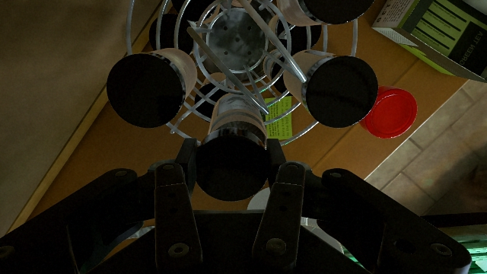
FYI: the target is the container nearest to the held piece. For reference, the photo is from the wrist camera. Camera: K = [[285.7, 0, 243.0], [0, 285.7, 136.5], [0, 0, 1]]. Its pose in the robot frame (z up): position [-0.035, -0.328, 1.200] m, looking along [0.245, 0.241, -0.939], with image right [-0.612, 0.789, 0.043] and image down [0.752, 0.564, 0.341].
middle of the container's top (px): (237, 142)
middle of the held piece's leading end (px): (231, 160)
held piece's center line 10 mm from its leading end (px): (231, 168)
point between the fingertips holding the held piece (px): (231, 154)
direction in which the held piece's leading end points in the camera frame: [-0.03, -0.40, 0.91]
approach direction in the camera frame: [-0.04, -0.34, 0.94]
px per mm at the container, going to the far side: 1.3
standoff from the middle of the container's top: 23.7 mm
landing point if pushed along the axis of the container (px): (231, 146)
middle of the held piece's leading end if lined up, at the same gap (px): (238, 156)
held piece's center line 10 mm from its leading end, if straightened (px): (231, 167)

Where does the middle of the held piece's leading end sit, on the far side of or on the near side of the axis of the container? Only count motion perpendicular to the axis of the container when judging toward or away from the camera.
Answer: far side

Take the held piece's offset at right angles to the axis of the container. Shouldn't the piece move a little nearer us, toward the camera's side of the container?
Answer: Yes

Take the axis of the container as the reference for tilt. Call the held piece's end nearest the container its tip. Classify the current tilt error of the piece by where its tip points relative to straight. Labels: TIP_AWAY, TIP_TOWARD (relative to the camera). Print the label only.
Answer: TIP_TOWARD

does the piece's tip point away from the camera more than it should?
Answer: no

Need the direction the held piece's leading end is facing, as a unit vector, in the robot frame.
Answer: [-0.06, -0.03, -1.00]

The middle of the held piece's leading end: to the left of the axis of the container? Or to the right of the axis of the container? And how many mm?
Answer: left, 4.5 mm

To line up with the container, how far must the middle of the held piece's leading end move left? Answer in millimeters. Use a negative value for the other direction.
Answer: -4.5

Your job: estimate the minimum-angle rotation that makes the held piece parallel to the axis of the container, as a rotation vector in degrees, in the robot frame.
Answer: [2, -4, 0]

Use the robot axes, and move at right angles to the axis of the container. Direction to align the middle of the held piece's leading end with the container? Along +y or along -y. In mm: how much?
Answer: +y, 1.8 mm
